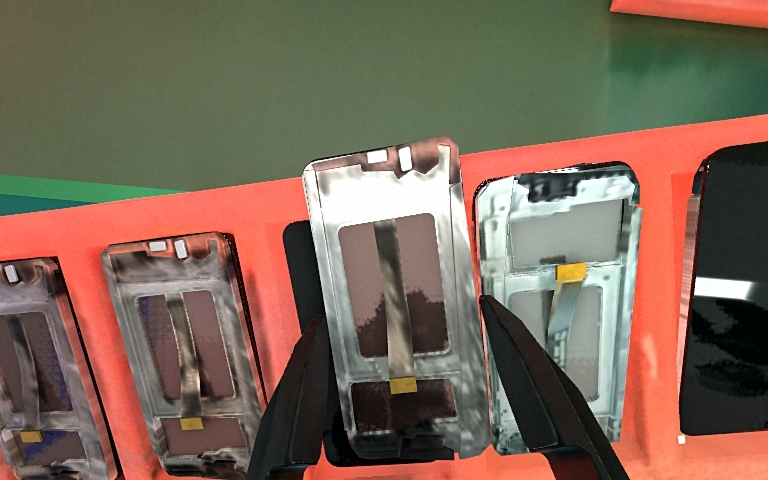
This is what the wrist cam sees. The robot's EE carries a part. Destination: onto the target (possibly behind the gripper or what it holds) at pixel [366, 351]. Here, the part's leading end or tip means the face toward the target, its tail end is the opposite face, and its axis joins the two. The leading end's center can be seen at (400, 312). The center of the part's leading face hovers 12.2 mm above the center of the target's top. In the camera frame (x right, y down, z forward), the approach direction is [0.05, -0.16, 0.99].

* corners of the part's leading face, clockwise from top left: (299, 161), (459, 135), (490, 445), (353, 455)
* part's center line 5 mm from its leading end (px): (400, 316)
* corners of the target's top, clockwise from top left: (278, 223), (415, 205), (443, 462), (327, 468)
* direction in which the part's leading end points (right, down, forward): [0.05, -0.13, 0.99]
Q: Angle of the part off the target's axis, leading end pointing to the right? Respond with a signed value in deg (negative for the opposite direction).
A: 0
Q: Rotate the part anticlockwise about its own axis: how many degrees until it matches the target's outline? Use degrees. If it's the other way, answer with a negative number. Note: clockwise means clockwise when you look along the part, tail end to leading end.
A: -1
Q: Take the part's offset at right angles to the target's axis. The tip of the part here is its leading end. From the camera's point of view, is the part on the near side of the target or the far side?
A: The near side.
